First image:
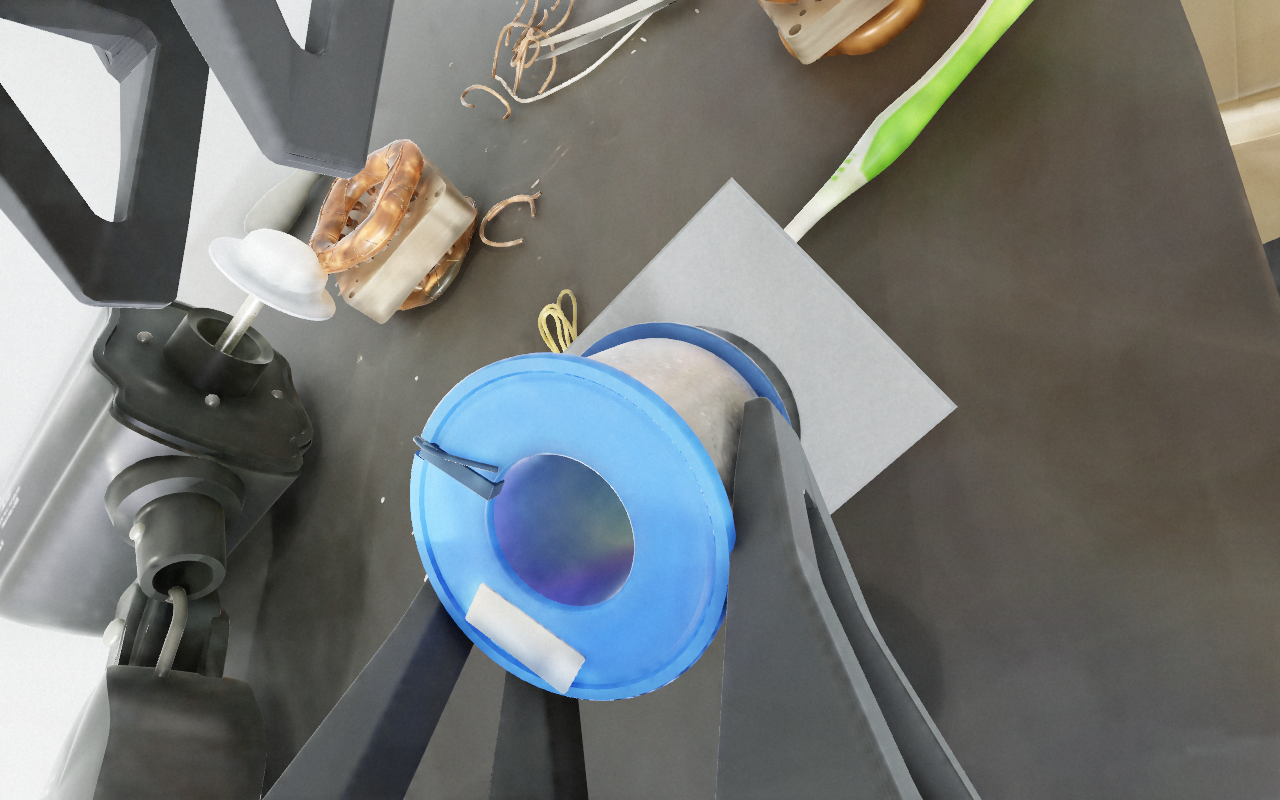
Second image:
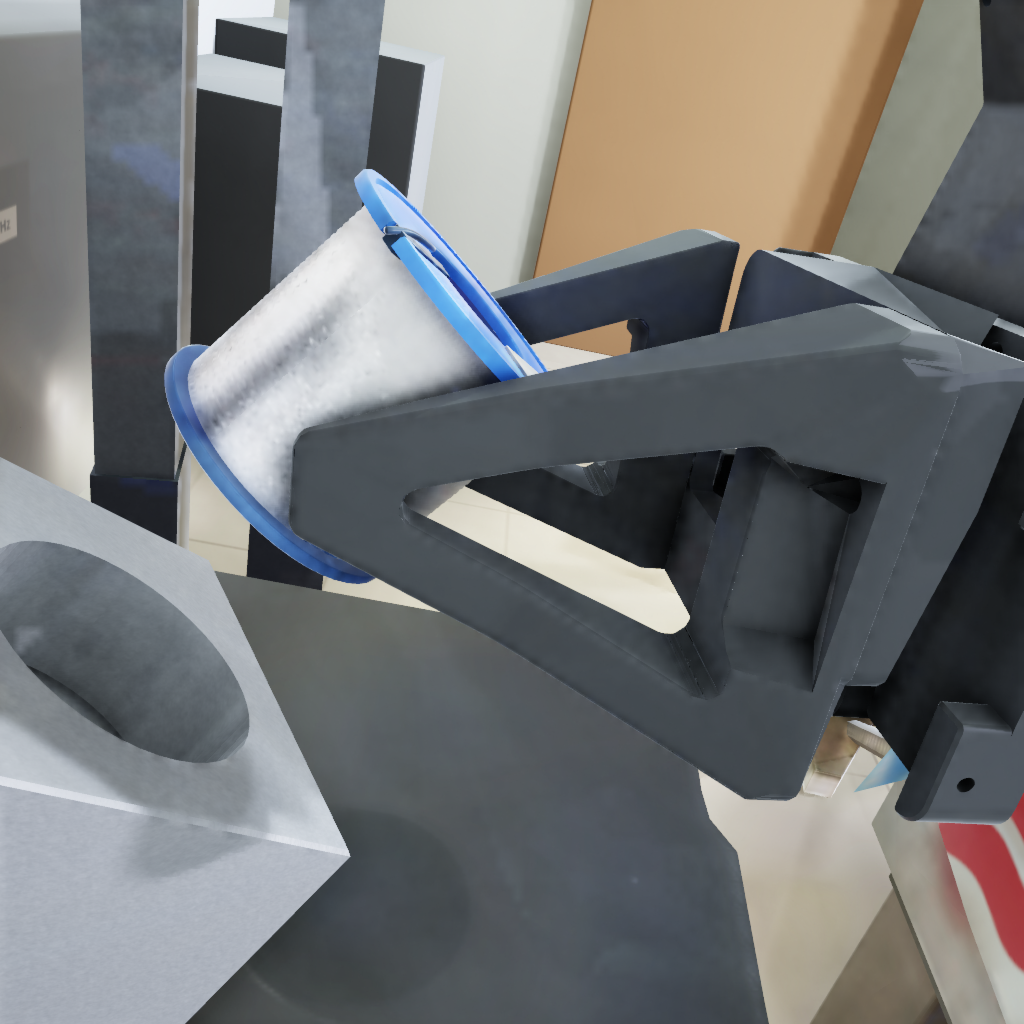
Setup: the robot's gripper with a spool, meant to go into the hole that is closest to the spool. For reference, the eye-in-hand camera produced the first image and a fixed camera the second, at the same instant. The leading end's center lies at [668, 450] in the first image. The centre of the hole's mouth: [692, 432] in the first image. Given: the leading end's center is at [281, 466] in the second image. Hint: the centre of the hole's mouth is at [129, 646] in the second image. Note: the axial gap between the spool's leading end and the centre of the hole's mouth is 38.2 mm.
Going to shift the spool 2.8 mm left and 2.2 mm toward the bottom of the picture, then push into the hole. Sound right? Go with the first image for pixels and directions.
Not yet. Tilt the spool's back end 9° right and 7° toward the top of the picture, pivoting on its leading end. Then make that move, and push it straight in.
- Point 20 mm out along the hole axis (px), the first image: [674, 446]
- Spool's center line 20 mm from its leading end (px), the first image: [622, 484]
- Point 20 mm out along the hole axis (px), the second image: [211, 558]
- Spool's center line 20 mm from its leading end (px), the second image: [372, 389]
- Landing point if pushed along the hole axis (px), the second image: [126, 633]
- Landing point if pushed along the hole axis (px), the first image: [704, 423]
